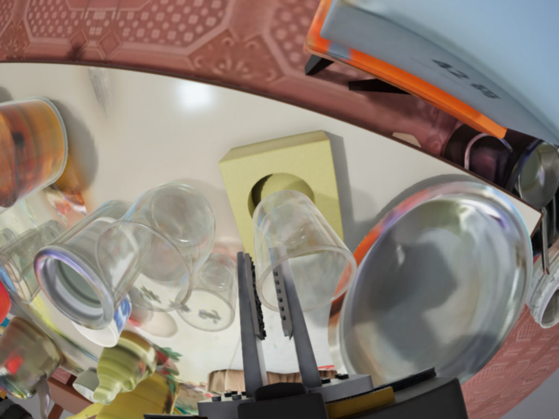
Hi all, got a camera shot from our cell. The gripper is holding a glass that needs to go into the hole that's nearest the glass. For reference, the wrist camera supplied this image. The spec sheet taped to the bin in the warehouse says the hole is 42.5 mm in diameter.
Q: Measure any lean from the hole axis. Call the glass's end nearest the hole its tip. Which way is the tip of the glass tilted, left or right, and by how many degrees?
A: Left, 15 degrees

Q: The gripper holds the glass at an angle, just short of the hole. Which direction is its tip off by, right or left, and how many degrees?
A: Left, 15 degrees

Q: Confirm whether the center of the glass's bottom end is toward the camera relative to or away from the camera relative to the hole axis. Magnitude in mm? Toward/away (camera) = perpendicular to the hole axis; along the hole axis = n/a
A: Away, 3.5 mm

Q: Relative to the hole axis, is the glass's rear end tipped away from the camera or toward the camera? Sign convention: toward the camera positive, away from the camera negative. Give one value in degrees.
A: -11

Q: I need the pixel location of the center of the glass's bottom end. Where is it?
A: (283, 215)

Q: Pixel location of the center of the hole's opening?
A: (281, 205)

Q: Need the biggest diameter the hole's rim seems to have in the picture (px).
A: 68 px

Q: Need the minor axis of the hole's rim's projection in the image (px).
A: 62 px

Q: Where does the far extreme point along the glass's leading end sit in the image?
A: (280, 238)

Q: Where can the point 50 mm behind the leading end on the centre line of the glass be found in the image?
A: (306, 277)

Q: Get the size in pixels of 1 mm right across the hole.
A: 1.6

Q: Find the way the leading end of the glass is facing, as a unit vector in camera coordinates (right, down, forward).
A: [-0.21, -0.58, 0.79]

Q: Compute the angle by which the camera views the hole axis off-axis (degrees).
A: 24 degrees

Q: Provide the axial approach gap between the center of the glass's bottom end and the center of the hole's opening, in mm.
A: 7.0 mm

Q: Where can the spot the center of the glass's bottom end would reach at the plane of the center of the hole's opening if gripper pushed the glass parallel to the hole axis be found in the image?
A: (283, 210)

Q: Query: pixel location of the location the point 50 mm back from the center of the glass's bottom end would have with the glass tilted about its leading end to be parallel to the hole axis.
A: (280, 264)

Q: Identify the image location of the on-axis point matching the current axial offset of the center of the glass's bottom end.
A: (281, 209)
